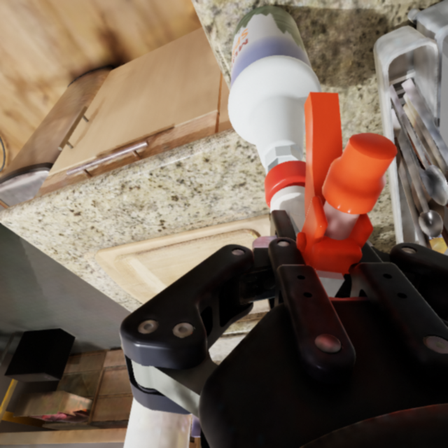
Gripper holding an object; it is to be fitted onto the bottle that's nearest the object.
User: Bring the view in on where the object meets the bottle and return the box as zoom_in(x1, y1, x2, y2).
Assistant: zoom_in(180, 60, 420, 300)
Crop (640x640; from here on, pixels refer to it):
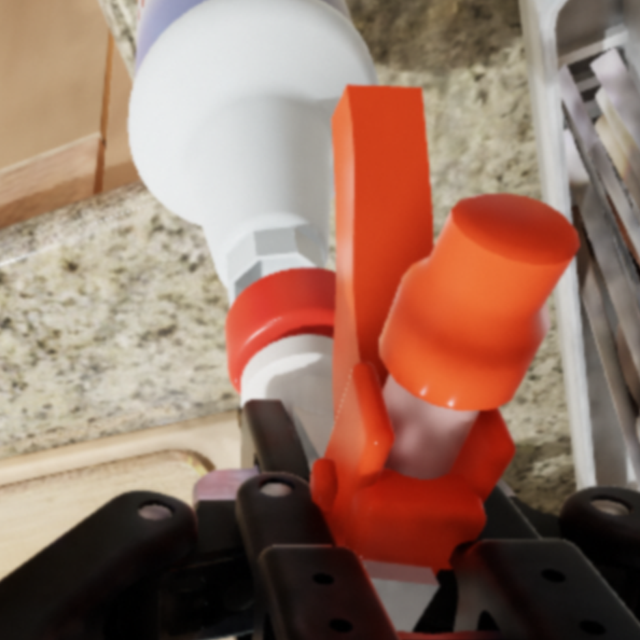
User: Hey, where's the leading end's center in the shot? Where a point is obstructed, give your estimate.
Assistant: (296, 324)
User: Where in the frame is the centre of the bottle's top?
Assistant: (276, 292)
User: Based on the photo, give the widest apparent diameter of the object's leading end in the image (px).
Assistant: 147 px
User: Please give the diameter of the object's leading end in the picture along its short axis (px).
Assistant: 106 px
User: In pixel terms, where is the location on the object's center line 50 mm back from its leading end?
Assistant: (324, 498)
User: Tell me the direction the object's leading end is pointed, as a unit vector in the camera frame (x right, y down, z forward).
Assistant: [0.03, -0.75, 0.66]
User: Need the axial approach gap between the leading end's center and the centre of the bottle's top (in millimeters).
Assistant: 33.1 mm
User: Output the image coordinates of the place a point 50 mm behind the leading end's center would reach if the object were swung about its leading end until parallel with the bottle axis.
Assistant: (325, 500)
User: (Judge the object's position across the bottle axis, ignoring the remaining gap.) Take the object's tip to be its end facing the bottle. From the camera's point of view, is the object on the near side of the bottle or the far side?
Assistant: The near side.
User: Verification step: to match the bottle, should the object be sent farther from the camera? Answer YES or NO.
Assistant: YES
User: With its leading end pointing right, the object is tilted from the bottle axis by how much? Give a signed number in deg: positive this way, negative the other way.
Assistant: 0
